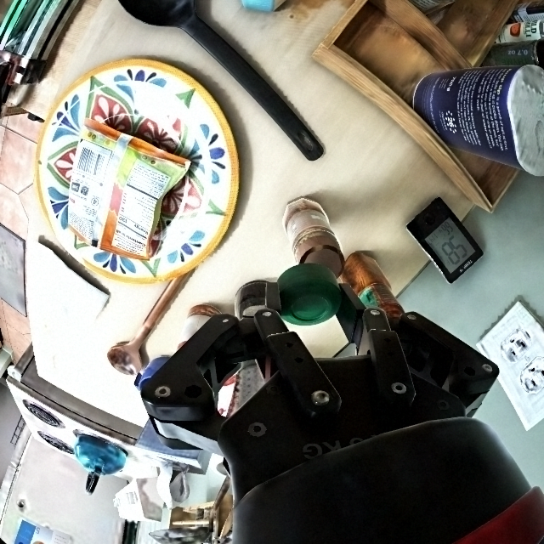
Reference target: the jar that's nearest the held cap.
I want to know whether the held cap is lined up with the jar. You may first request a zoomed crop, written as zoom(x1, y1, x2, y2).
zoom(220, 210, 380, 370)
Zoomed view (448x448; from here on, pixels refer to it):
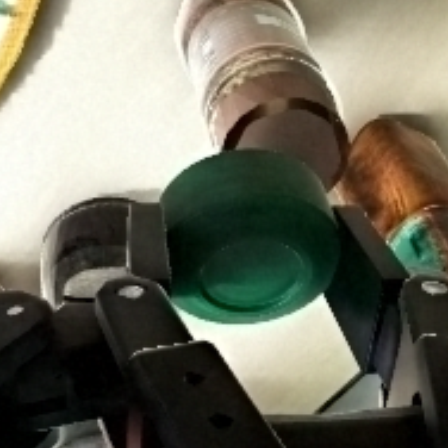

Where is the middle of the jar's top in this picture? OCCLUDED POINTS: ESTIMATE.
(285, 159)

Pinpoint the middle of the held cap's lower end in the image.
(242, 216)

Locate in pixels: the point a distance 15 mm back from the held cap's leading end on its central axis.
(249, 263)

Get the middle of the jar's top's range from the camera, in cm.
19.9 cm

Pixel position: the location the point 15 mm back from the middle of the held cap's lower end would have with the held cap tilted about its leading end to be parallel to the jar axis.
(251, 255)

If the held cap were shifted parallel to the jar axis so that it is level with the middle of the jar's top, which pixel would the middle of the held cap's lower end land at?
(227, 158)

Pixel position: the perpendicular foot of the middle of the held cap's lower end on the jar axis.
(306, 216)

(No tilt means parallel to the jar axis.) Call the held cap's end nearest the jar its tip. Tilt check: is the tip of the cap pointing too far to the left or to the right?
right

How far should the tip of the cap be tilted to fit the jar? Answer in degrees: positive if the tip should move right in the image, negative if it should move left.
-4°

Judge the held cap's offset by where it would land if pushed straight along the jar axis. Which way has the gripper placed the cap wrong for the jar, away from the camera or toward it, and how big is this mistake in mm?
Toward the camera, 6 mm.

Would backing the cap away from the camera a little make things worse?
No

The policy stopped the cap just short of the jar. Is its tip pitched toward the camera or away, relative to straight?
Its tip is pitched toward the camera.

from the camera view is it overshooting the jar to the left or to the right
to the left
